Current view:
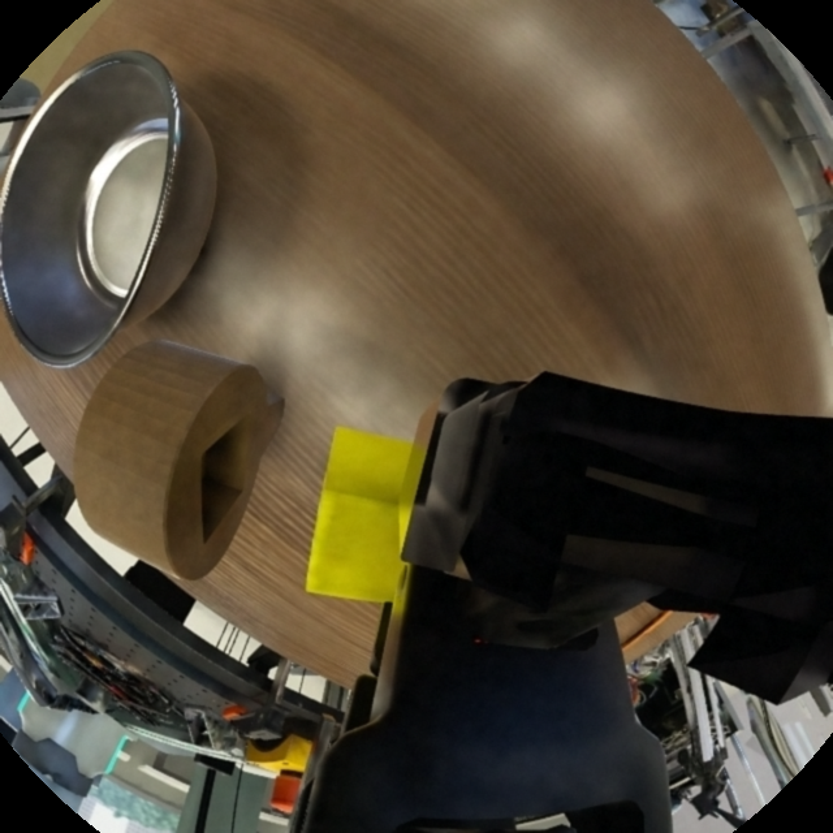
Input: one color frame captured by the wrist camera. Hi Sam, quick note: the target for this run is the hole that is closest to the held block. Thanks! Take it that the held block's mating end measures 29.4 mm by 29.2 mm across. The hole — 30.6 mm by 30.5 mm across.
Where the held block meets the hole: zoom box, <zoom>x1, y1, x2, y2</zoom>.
<zoom>30, 200, 490, 660</zoom>
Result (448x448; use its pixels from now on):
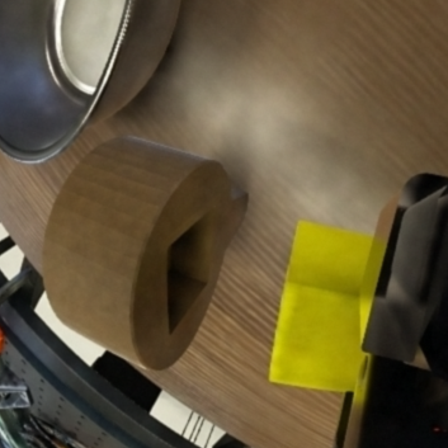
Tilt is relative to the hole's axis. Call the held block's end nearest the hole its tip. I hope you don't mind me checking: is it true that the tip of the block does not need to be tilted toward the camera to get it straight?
Yes
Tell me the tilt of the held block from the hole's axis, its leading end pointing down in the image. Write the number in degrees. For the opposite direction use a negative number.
5
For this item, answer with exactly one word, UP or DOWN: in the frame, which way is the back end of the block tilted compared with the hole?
UP
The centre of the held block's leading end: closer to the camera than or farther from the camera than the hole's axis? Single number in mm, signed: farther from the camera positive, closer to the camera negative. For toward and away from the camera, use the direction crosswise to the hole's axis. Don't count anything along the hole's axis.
-18
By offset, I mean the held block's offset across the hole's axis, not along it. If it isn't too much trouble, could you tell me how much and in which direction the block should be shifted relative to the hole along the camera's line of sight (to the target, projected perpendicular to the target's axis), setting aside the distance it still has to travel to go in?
18 mm away from the camera
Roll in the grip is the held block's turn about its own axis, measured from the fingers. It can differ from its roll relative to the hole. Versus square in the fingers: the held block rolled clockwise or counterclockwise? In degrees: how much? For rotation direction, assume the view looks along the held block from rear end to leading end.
clockwise, 1°
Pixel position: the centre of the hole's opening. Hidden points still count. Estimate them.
[191, 268]
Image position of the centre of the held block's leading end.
[281, 297]
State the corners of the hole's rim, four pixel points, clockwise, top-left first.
[166, 248], [215, 204], [208, 282], [169, 336]
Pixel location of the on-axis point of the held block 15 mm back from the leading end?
[342, 309]
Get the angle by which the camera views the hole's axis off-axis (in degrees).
70°
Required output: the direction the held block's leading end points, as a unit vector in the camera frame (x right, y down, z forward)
[-0.95, -0.23, -0.21]
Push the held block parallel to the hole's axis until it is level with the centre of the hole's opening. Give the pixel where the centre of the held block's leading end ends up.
[168, 259]
